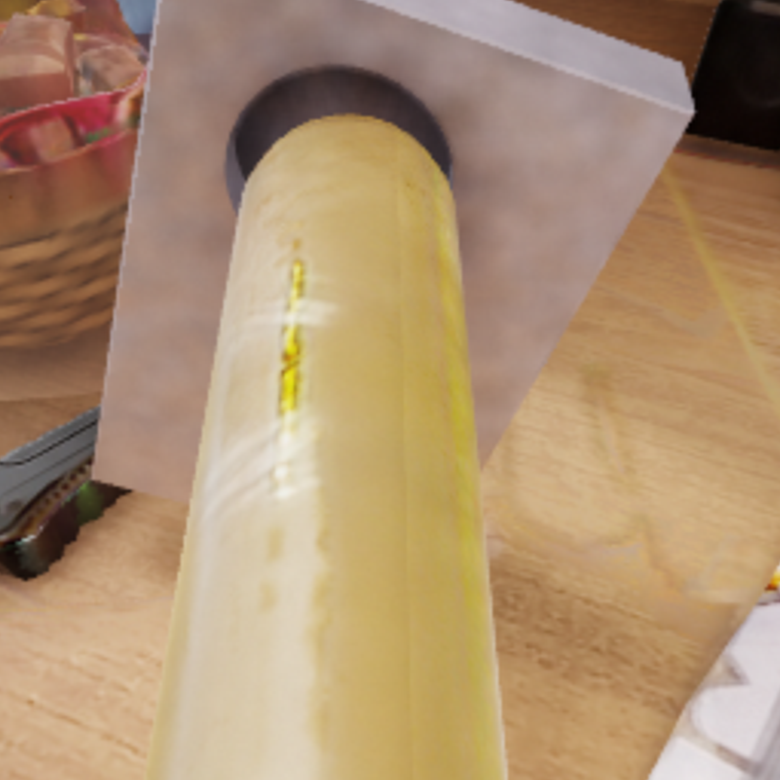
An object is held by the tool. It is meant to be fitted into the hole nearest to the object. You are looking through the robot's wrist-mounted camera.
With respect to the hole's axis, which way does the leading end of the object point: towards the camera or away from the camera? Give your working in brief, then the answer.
If it were straight, the object would be seen about 32° from end-on
It's seen about 30° from end-on
Its rear end leans 32 - 30 = 2° towards the camera, so its leading end points away from the camera
=> Away

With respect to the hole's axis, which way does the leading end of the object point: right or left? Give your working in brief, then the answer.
Leading end at (348, 213)
50 mm back along its center line: (341, 369)
If it were straight, that would be at (326, 377)
The difference has a component of 14.6 px right
At about 5.84 px/mm, that's 14.6 / 5.84 = 2.5 mm
Its rear end leans asin(2.5 / 50) = 3° that way, so its leading end points left
=> Left

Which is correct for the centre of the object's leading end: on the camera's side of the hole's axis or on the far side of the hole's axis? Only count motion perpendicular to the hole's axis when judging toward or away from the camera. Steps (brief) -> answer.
Leading end at (348, 213), hole at (338, 181)
Gap along the axis ≈ 6.5 mm
Pushed straight in, it lands at (350, 196)
Its miss has a component of 12.5 px away from the camera
Scale that way ≈ 4.48 px/mm
Offset = 12.5 / 4.48 = 2.8 mm
=> Far side
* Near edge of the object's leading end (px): (362, 115)
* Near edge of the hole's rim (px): (354, 66)
